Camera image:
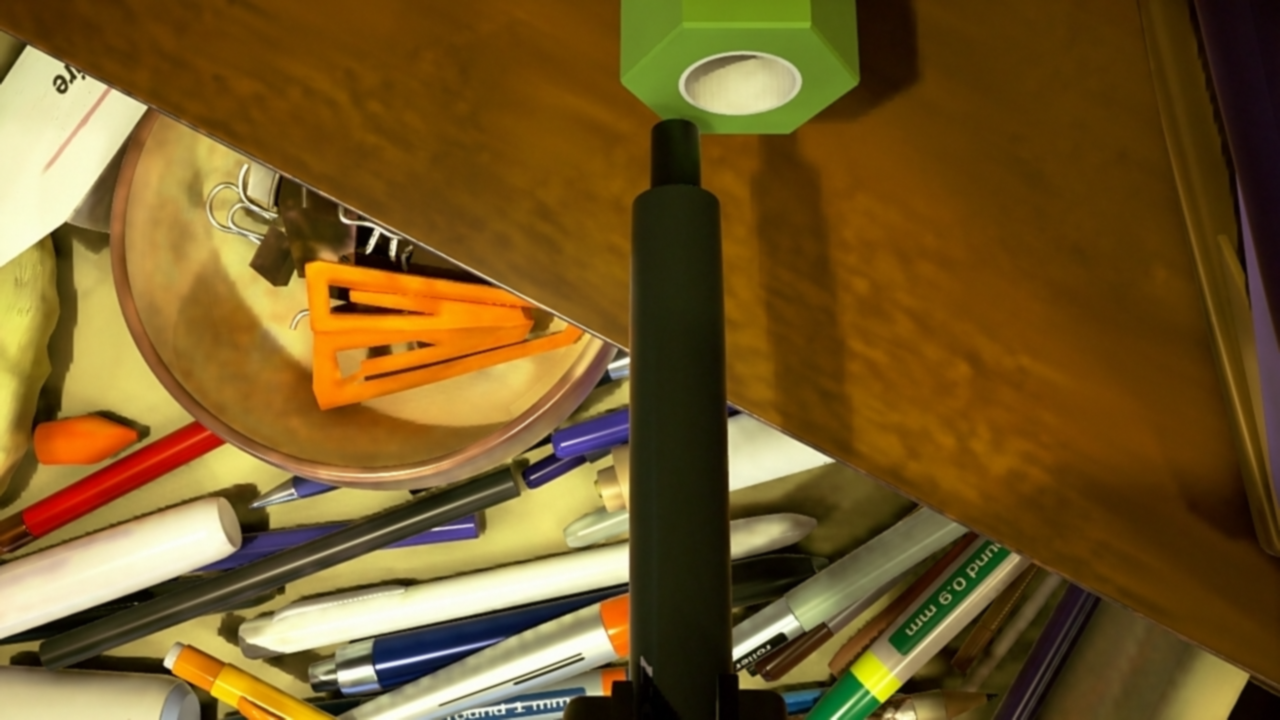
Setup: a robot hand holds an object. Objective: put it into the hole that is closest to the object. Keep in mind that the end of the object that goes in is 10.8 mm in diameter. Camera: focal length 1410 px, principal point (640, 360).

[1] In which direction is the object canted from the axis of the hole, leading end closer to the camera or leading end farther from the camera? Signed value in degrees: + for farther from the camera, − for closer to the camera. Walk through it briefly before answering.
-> Leading end at (675, 130)
50 mm back along its center line: (679, 539)
If it were straight, that would be at (677, 543)
The difference has a component of 4.0 px closer to the camera
At about 2.0 px/mm, that's 4.0 / 2.0 = 2.0 mm
Its back end leans asin(2.0 / 50) = 2° that way, so its leading end points farther from the camera
Final answer: 2
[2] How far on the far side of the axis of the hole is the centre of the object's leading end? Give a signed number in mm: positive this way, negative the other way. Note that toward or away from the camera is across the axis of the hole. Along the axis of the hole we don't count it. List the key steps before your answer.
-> Leading end at (675, 130), hole at (740, 84)
Gap along the axis ≈ 3.2 mm
Pushed straight in, it lands at (674, 106)
Its miss has a component of 20.3 px farther from the camera
Scale that way ≈ 4.31 px/mm
Offset = 20.3 / 4.31 = 4.7 mm
Final answer: 4.7
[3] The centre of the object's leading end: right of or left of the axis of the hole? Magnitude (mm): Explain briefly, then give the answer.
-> Leading end at (675, 130), hole at (740, 84)
Gap along the axis ≈ 3.2 mm
Pushed straight in, it lands at (674, 106)
Its miss has a component of 65.4 px left
Scale that way ≈ 8.47 px/mm
Offset = 65.4 / 8.47 = 7.7 mm
Final answer: Left, 7.7 mm
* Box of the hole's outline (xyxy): [684, 54, 796, 112]
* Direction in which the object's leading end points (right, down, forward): [0.00, -0.93, 0.37]
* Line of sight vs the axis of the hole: 60 degrees
